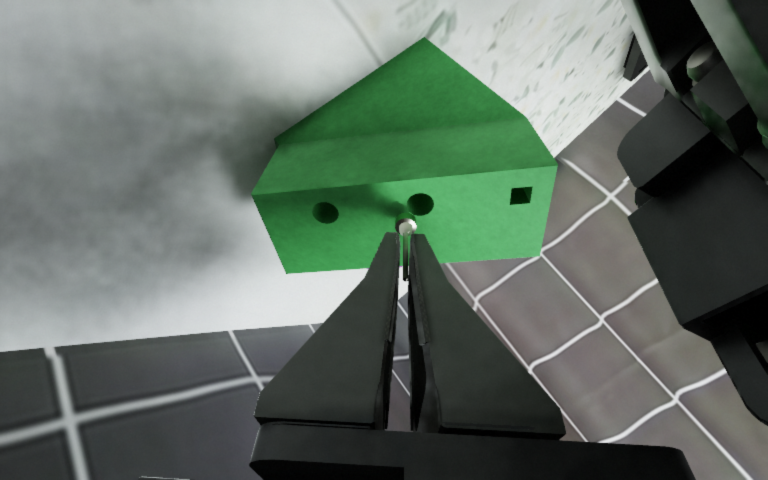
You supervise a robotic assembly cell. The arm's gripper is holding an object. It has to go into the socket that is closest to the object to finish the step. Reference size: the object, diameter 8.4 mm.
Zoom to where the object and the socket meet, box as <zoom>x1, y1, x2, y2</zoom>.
<zoom>350, 160, 460, 270</zoom>
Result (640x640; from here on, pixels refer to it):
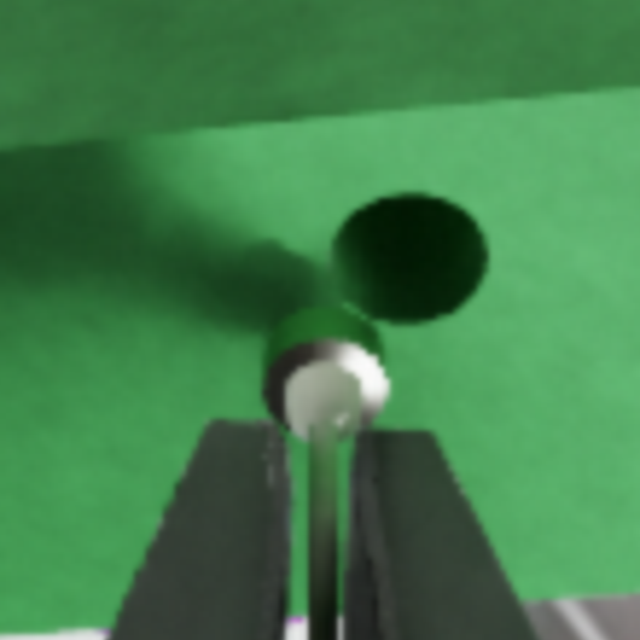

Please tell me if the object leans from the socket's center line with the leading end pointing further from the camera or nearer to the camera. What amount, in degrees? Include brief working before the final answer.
Leading end at [324, 357]
20 mm back along its center line: [324, 542]
If it were straight, that would be at [327, 554]
The difference has a component of 11.9 px nearer to the camera
At about 11.9 px/mm, that's 11.9 / 11.9 = 1.0 mm
Its tail end leans asin(1.0 / 20) = 3° that way, so its leading end points further from the camera
Answer: further, 3°

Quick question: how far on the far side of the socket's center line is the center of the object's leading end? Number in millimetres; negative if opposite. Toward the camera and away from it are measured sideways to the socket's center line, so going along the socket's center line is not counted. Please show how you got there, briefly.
Leading end at [324, 357], socket at [408, 260]
Gap along the axis ≈ 5.4 mm
Pushed straight in, it lands at [323, 310]
Its miss has a component of 46.3 px further from the camera
Scale that way ≈ 11.58 px/mm
Offset = 46.3 / 11.58 = 4.0 mm
Answer: 4.0
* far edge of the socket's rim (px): [409, 324]
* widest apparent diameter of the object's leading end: 121 px
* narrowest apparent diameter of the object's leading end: 99 px
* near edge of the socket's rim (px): [406, 193]
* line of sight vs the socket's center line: 35°
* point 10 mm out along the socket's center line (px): [413, 347]
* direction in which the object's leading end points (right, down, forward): [0.05, -0.61, 0.79]
